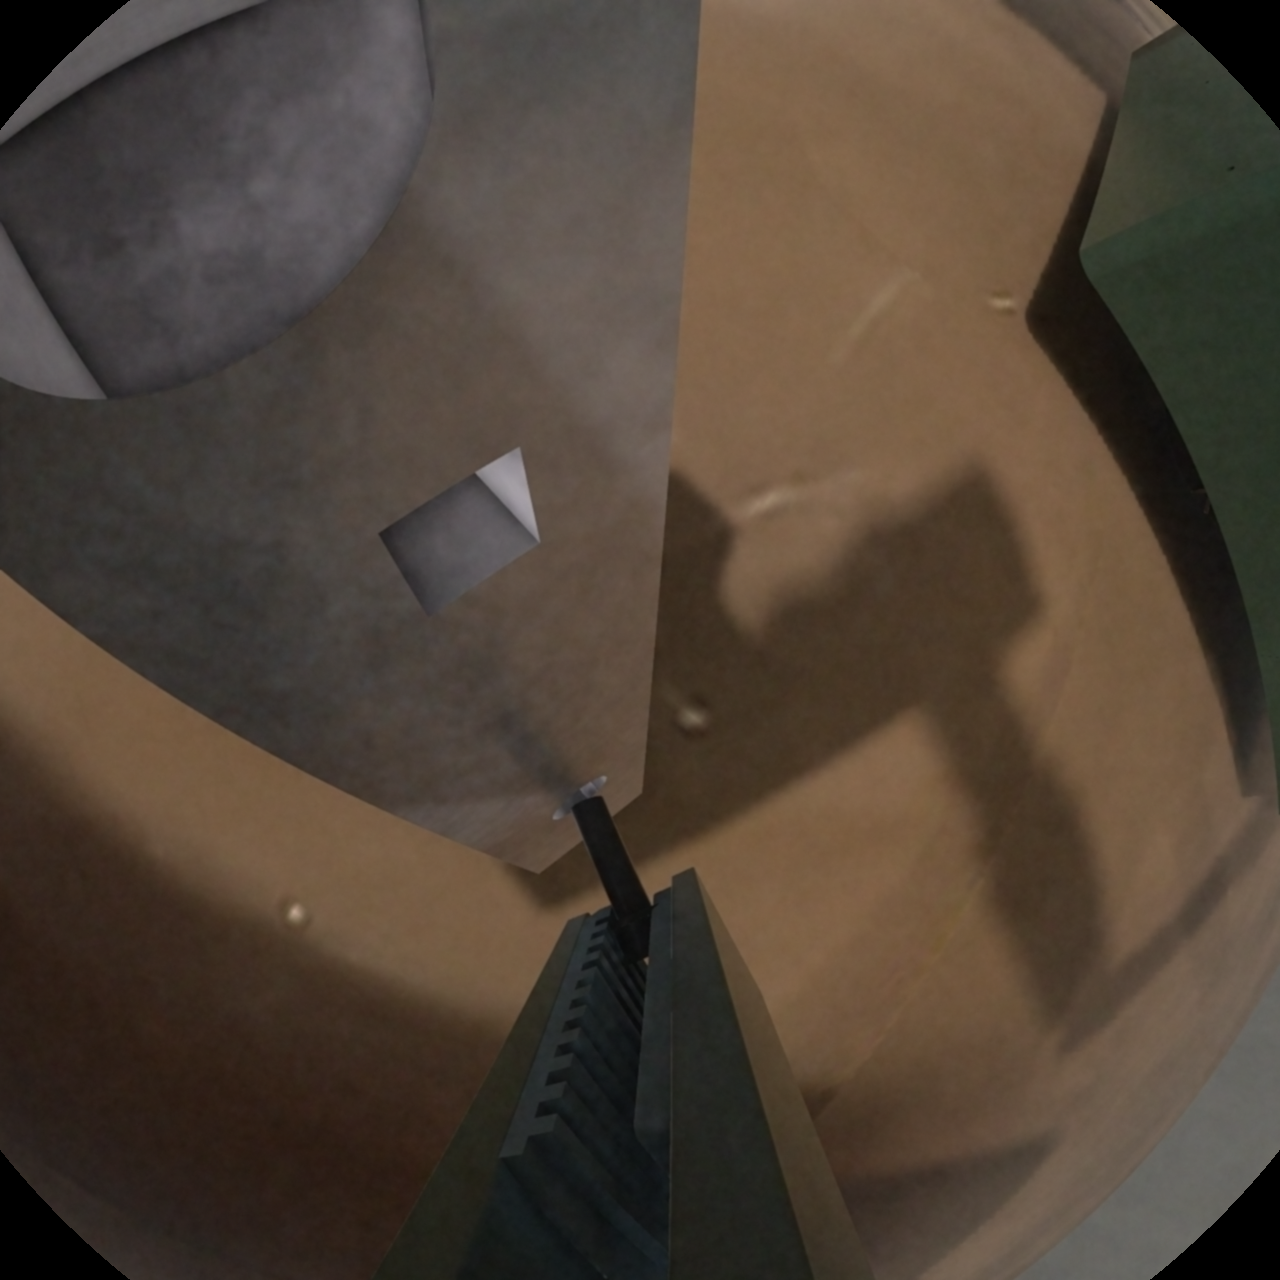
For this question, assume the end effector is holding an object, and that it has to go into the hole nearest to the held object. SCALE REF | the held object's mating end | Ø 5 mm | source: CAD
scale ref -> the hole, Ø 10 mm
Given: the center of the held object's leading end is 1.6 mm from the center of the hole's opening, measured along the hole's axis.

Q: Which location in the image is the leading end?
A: [586, 803]

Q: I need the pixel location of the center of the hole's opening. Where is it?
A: [579, 798]

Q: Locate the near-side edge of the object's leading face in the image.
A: [584, 799]

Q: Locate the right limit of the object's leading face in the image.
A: [603, 796]

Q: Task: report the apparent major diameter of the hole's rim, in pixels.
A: 68

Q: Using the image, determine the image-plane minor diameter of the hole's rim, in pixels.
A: 14

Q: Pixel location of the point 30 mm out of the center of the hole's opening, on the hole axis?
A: [717, 955]

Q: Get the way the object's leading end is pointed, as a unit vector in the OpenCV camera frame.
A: [-0.40, -0.79, 0.46]

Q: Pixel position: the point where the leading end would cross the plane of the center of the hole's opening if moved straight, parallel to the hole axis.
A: [579, 794]

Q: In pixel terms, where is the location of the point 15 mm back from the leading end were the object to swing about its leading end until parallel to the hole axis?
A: [656, 884]

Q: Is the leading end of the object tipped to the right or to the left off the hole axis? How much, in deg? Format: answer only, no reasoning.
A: 16 degrees right

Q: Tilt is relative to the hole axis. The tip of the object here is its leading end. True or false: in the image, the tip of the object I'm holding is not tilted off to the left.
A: True

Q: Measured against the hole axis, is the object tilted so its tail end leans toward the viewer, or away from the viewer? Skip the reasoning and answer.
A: Toward

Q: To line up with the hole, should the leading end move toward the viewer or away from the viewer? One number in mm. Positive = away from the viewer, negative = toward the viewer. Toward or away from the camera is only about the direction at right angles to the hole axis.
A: 2

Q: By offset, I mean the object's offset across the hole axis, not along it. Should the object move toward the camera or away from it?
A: away
